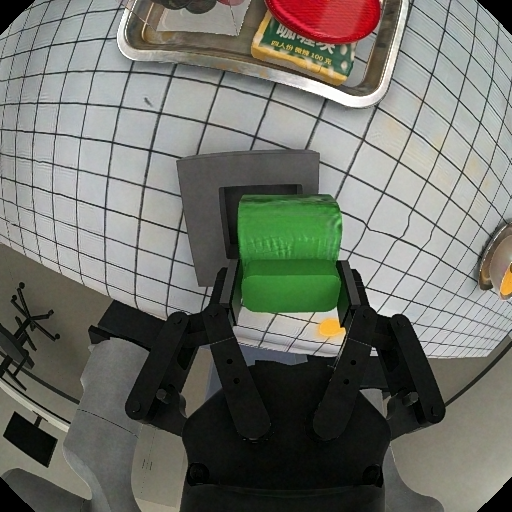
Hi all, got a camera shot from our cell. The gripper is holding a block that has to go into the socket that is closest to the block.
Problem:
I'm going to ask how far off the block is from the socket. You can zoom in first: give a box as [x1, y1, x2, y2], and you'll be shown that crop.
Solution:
[160, 110, 380, 330]
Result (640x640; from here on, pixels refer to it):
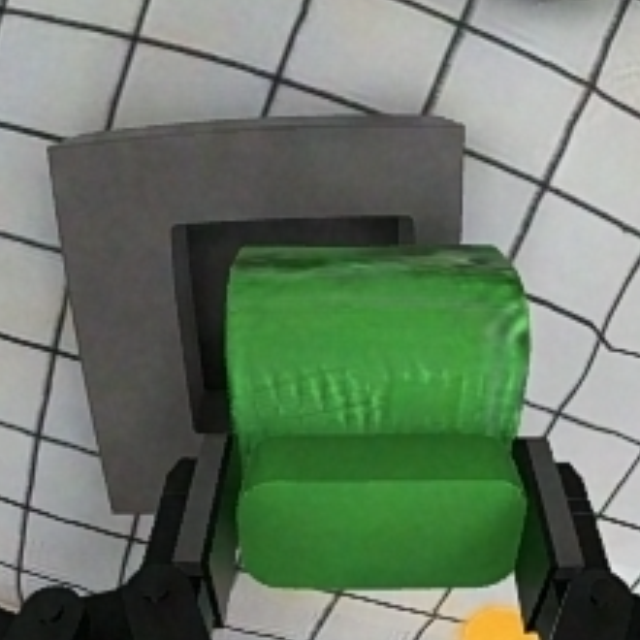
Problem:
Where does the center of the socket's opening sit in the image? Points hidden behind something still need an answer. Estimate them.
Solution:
(295, 331)
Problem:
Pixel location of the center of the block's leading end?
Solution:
(368, 360)
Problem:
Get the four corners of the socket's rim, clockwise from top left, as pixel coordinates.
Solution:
(167, 225), (415, 215), (407, 426), (191, 434)
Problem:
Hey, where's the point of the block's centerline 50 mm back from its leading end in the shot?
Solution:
(376, 463)
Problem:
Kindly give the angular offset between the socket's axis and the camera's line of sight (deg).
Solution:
22°
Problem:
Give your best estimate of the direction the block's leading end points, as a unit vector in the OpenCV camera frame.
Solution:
[0.08, -0.49, 0.87]
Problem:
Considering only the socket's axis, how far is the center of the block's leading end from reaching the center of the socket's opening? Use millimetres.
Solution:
23.3 mm
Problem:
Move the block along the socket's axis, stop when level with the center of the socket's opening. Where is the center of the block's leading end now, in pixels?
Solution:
(360, 327)
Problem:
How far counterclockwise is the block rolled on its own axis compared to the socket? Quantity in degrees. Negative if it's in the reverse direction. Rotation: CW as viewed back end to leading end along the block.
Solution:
0
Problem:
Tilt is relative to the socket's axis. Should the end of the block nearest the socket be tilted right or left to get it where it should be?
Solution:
left
